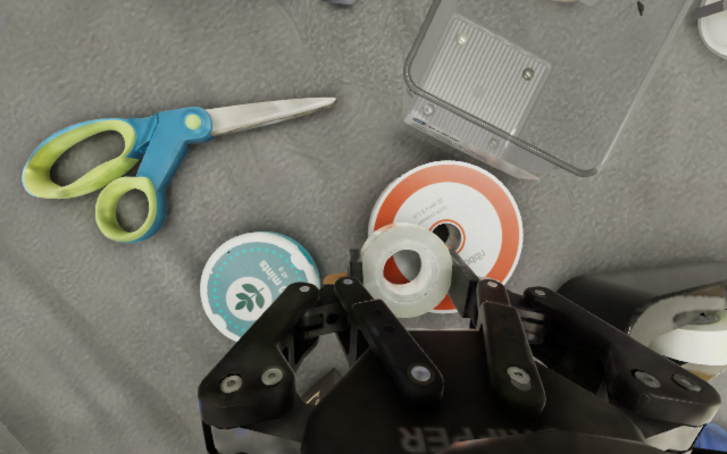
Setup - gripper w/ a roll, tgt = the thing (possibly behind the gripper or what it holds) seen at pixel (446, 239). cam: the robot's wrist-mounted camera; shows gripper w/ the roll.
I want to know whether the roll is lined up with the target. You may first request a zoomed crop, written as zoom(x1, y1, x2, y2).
zoom(190, 20, 590, 420)
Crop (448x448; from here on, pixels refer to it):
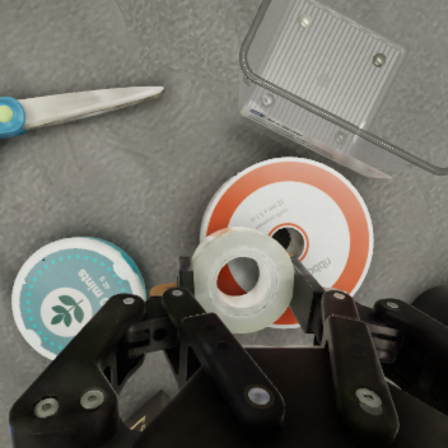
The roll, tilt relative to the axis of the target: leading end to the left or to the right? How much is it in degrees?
left, 0.4°
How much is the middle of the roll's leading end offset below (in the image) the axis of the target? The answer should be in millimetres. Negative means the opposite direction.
14.4
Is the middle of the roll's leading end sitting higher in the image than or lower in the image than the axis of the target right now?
lower
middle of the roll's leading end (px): (239, 272)
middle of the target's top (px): (287, 245)
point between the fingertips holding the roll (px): (236, 270)
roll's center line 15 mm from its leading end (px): (244, 279)
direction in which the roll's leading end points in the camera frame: [-0.04, -0.11, 0.99]
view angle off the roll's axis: 16.9°
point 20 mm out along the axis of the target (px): (300, 250)
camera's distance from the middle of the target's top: 18.7 cm
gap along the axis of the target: 4.9 mm
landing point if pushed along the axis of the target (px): (237, 270)
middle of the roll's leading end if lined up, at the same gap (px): (290, 246)
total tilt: 1.0°
